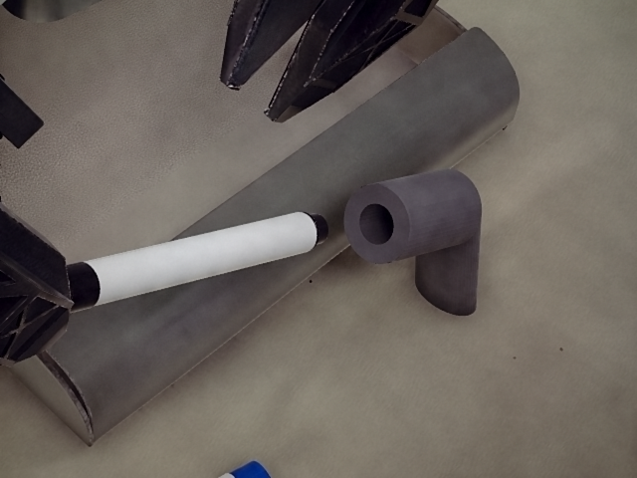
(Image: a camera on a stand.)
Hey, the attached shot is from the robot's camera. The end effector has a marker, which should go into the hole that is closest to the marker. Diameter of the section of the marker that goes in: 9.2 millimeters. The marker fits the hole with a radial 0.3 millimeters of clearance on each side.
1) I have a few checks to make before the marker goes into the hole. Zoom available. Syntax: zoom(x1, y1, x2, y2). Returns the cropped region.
zoom(210, 120, 410, 320)
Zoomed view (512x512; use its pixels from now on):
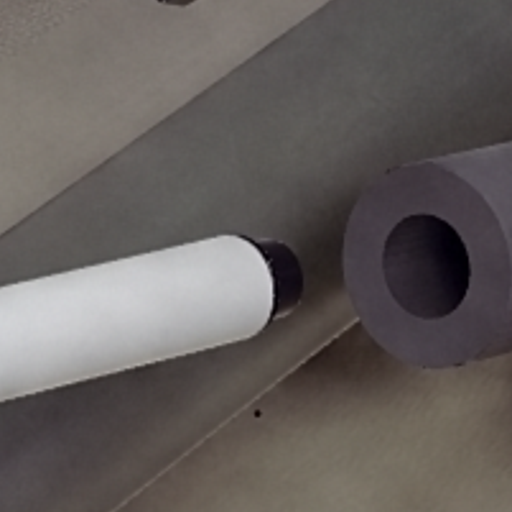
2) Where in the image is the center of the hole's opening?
x=426, y=266
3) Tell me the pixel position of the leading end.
x=274, y=277
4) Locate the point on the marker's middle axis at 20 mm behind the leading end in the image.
x=122, y=314
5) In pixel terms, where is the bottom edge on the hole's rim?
x=438, y=318
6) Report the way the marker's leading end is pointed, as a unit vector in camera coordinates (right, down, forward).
[0.66, -0.16, 0.73]
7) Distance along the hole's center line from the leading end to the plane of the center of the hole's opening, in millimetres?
23.4 mm
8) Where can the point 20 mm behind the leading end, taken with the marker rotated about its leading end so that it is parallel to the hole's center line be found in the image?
x=138, y=309
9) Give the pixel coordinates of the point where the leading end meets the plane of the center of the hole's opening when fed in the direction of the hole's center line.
x=423, y=242
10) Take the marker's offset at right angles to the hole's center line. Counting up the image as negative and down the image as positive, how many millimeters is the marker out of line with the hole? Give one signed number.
-2.2 mm
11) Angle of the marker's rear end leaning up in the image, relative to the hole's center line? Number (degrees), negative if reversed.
-0.4
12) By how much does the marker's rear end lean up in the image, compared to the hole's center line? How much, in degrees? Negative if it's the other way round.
-0.4
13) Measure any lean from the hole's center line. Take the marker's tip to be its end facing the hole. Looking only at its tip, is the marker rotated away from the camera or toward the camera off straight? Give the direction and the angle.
Toward the camera, 5.5°
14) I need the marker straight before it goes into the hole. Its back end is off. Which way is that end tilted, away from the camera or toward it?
Away from the camera.
